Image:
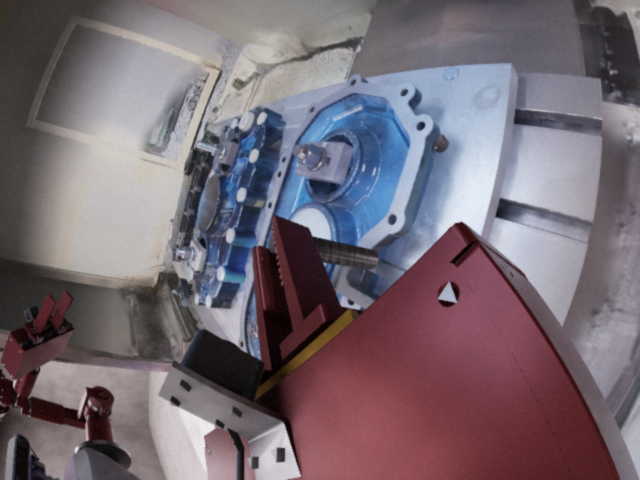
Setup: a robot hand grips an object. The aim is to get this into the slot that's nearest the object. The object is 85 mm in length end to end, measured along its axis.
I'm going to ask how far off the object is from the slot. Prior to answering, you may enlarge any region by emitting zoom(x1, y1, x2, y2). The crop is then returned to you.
zoom(300, 190, 470, 360)
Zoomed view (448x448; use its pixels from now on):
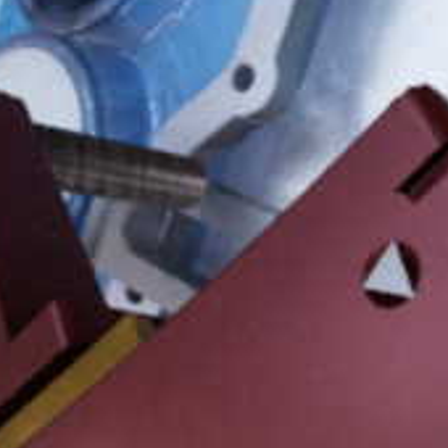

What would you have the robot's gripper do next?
Shift the object 18.7 mm toward the bottom of the picture and 8.5 mm to the far side. Then guide it straight in.
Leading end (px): (186, 182)
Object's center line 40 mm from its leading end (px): (86, 164)
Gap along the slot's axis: 12.6 mm
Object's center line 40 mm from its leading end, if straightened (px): (85, 162)
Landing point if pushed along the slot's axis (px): (211, 188)
